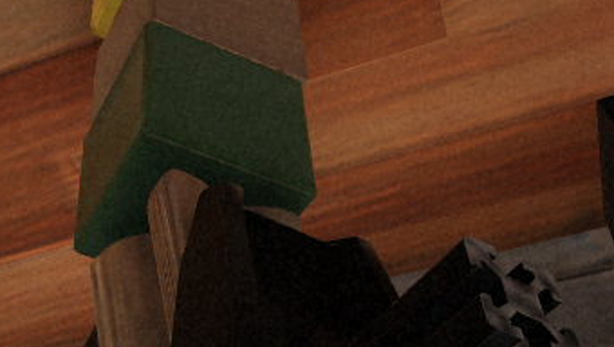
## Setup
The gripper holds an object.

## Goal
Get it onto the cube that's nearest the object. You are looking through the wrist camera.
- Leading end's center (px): [192, 240]
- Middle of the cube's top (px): [190, 225]
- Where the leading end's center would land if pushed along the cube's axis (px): [191, 223]

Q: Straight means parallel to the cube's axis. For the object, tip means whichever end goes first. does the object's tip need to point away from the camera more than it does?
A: yes

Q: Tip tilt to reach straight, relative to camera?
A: 4° away from the camera.

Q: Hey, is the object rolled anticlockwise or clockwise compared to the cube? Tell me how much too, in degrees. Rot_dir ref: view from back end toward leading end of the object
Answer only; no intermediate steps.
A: 7° clockwise

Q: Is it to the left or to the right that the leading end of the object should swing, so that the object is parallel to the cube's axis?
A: Right

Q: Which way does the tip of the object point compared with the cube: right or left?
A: Left
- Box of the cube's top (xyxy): [69, 127, 322, 306]

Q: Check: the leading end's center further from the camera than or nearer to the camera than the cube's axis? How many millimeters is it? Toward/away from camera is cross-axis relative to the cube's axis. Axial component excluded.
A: 0.4 mm nearer
